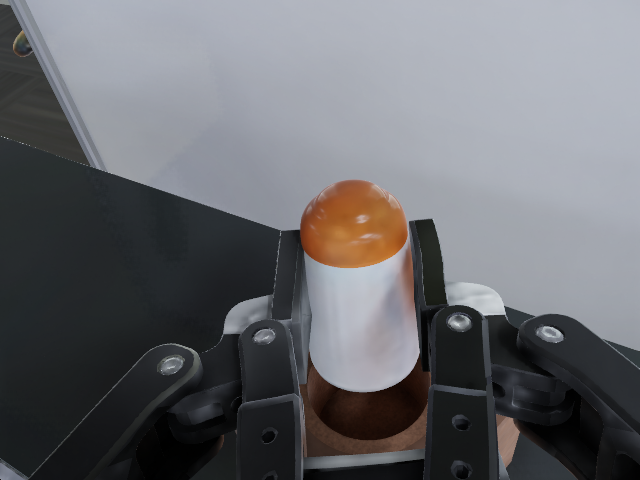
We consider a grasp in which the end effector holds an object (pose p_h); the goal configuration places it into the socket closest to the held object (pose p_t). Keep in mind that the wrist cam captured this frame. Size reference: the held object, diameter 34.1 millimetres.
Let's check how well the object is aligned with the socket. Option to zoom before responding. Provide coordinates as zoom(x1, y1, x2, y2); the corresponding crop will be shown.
zoom(180, 110, 550, 480)
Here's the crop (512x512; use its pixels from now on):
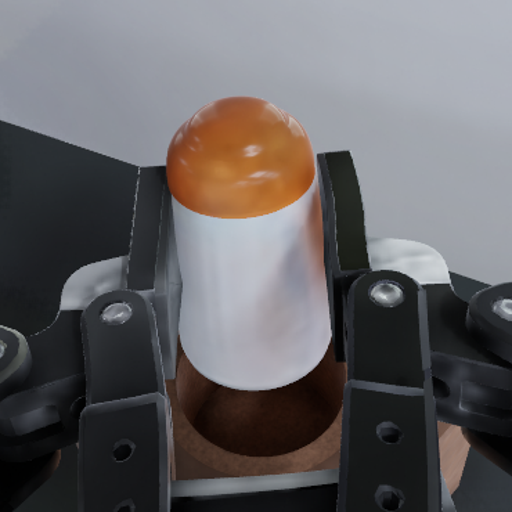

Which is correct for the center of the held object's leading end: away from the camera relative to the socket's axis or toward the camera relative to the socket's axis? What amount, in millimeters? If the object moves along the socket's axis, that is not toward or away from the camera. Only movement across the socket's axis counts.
away, 7.4 mm

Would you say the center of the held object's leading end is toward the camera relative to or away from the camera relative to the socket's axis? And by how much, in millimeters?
away, 7.4 mm

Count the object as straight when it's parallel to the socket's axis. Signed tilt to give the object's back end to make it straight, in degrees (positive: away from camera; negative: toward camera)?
-10°

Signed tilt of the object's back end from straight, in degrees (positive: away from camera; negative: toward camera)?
+10°
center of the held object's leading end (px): (256, 338)
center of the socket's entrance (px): (260, 376)
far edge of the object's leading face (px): (252, 289)
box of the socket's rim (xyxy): [176, 307, 346, 456]
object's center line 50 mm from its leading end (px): (239, 158)
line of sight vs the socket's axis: 31°
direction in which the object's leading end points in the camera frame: [0.11, 0.80, 0.58]
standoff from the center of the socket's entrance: 4.1 mm
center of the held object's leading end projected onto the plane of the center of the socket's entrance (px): (257, 348)
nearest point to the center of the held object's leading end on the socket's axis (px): (259, 366)
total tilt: 10°
